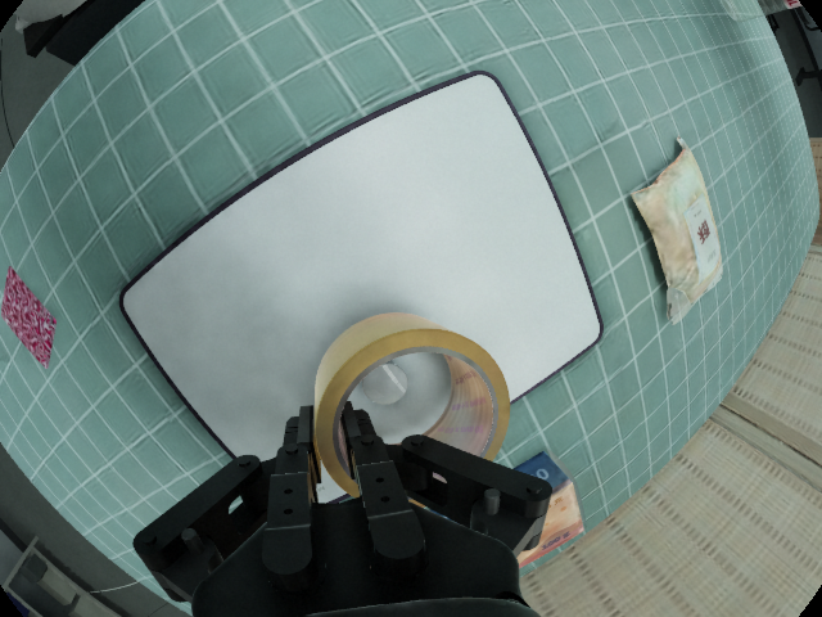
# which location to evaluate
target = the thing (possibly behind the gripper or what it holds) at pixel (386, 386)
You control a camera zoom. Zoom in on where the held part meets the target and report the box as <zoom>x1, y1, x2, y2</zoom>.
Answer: <zoom>300, 310, 520, 530</zoom>
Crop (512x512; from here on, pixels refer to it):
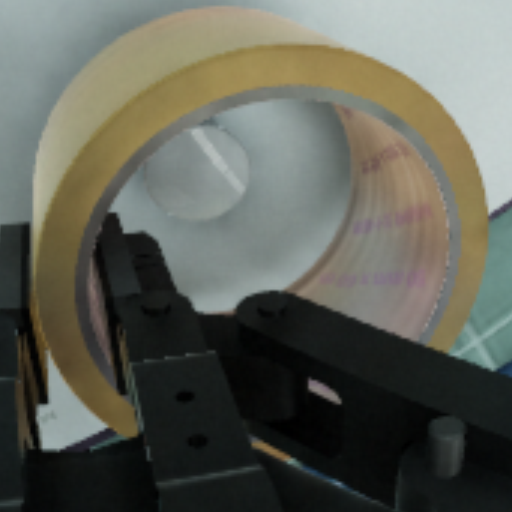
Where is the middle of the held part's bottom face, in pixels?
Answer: [217, 187]
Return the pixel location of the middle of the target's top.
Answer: [199, 178]
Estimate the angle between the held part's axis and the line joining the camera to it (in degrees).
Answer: 24
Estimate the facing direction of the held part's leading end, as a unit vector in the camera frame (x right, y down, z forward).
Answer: [-0.26, -0.11, 0.96]
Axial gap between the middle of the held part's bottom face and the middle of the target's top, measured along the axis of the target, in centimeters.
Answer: 0.81 cm
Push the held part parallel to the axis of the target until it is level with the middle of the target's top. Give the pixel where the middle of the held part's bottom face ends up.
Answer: [213, 173]
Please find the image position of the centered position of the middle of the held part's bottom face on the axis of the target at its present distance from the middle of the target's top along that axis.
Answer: [202, 192]
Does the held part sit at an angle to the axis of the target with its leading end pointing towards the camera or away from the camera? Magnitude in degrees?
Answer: 6° away
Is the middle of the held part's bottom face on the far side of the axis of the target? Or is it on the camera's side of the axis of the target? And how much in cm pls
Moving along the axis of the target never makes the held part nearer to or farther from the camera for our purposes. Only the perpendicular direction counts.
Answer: 0.05 cm to the camera's side
